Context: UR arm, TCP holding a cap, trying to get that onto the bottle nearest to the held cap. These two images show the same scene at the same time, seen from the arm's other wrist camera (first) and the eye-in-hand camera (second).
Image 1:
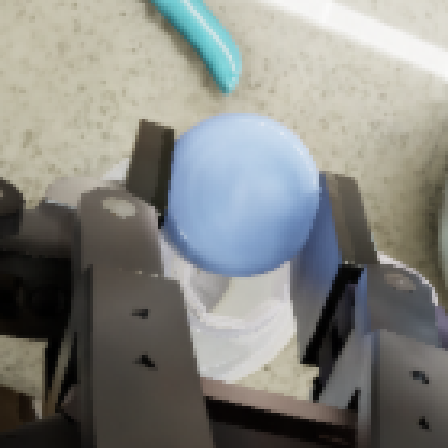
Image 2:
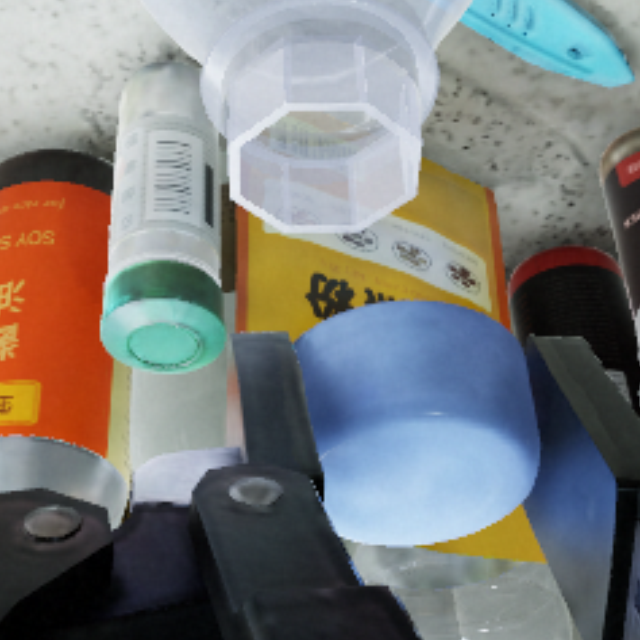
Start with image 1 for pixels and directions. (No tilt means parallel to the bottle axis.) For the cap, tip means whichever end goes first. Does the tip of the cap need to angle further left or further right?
Further left

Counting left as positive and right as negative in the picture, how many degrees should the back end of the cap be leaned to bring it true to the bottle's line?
-2°

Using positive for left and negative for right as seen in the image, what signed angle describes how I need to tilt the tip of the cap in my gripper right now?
2°

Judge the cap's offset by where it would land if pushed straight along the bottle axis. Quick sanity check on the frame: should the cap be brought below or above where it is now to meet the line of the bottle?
Below

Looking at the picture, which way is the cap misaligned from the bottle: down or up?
Up

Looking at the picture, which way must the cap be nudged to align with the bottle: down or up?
Down

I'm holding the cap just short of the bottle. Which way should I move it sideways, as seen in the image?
Right.

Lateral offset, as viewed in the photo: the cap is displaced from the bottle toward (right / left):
Left

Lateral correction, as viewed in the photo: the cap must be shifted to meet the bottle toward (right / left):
Right
